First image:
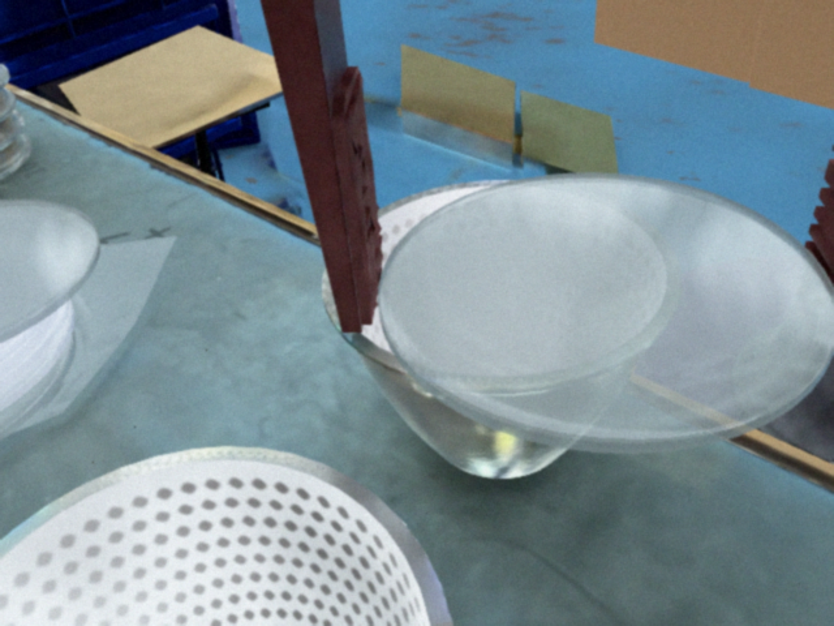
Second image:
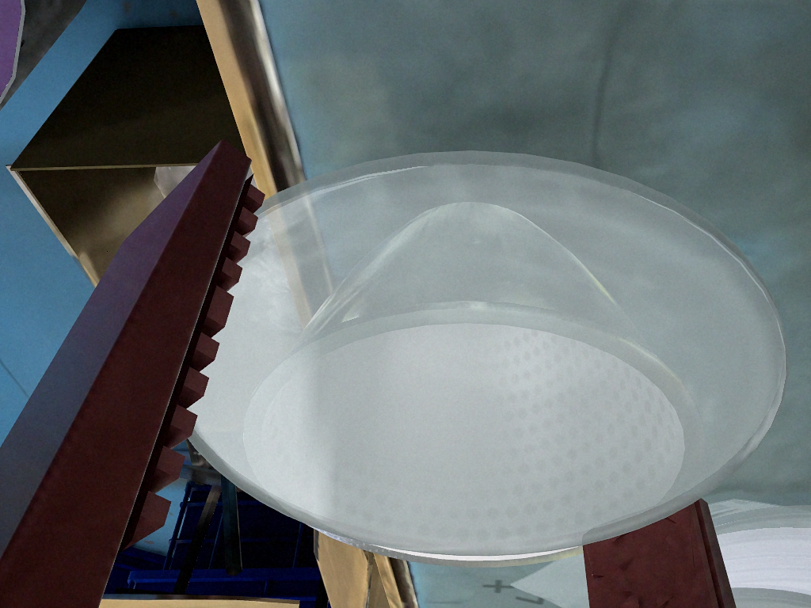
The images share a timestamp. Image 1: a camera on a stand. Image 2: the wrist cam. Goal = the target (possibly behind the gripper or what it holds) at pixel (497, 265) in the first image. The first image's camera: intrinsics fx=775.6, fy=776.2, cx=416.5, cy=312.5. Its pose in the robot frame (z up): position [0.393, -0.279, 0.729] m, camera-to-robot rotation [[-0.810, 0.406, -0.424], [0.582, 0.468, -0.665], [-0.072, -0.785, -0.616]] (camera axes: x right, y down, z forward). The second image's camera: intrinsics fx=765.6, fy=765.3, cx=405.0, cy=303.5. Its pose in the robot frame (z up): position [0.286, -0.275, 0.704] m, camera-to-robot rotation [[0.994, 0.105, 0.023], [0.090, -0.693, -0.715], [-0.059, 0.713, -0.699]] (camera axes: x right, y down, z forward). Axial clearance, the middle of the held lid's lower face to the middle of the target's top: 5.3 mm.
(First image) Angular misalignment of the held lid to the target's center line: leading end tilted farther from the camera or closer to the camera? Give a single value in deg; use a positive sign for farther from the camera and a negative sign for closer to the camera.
0

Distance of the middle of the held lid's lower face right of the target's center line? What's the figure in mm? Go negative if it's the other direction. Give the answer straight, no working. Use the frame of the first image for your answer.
+20.1

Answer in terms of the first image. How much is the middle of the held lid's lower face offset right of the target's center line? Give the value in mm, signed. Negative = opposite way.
+20.1

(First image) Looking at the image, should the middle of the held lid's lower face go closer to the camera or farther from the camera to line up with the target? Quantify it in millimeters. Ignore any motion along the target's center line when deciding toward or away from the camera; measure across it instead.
farther, 14.6 mm
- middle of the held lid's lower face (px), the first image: (595, 288)
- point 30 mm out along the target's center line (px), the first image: (496, 138)
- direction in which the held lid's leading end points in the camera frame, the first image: [0.07, 0.79, 0.61]
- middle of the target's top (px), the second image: (467, 464)
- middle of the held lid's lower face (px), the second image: (463, 400)
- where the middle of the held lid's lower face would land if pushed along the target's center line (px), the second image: (463, 372)
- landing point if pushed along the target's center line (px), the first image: (594, 309)
